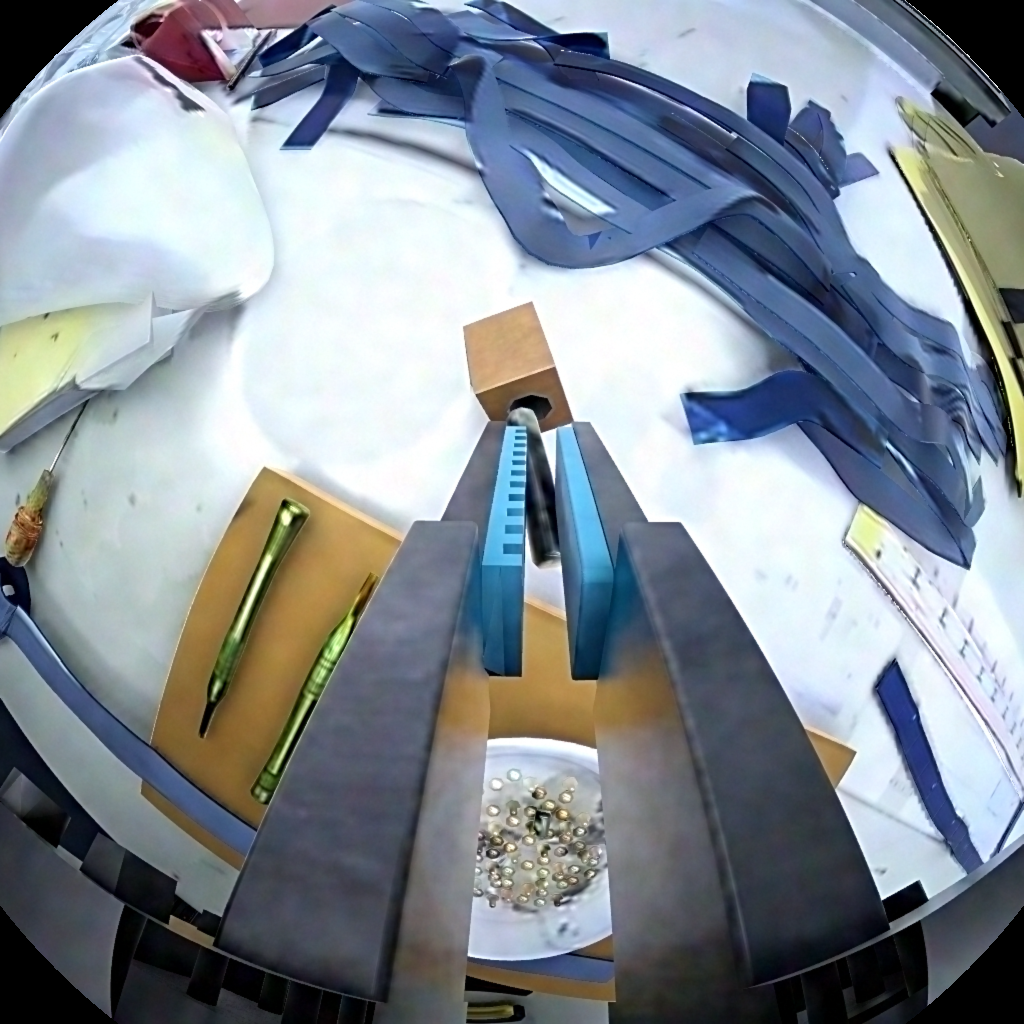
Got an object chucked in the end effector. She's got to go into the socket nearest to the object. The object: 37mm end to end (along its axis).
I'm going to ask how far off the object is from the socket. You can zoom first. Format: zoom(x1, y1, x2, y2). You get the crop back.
zoom(420, 360, 590, 530)
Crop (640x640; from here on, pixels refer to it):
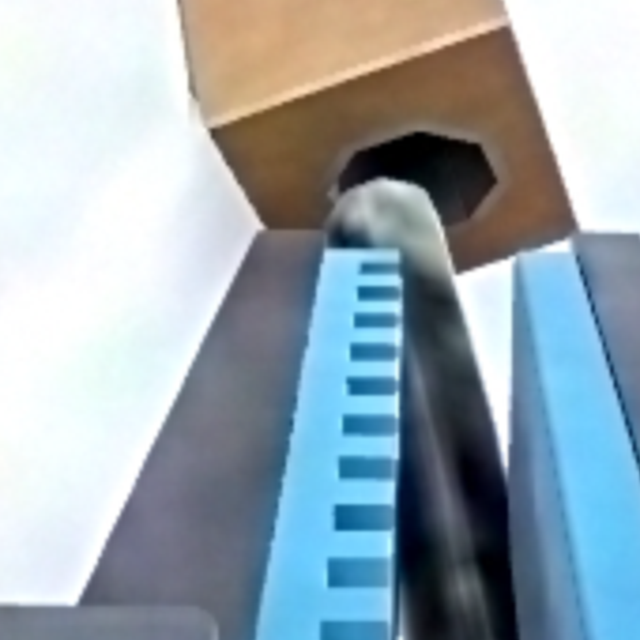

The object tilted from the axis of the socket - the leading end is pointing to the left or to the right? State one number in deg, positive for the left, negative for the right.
-1

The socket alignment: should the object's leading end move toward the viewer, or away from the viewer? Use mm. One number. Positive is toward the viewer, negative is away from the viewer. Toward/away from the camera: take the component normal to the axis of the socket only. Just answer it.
-2

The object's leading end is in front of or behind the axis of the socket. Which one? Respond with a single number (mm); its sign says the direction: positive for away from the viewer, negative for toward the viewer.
-2

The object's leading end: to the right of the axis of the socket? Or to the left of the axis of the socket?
Left

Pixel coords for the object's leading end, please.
(378, 208)

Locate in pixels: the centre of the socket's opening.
(413, 187)

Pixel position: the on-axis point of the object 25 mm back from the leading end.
(453, 557)

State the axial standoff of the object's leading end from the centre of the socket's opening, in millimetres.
3 mm

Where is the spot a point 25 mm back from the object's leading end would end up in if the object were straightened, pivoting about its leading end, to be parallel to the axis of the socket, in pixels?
(461, 555)

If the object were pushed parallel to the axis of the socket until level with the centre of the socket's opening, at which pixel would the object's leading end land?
(370, 176)
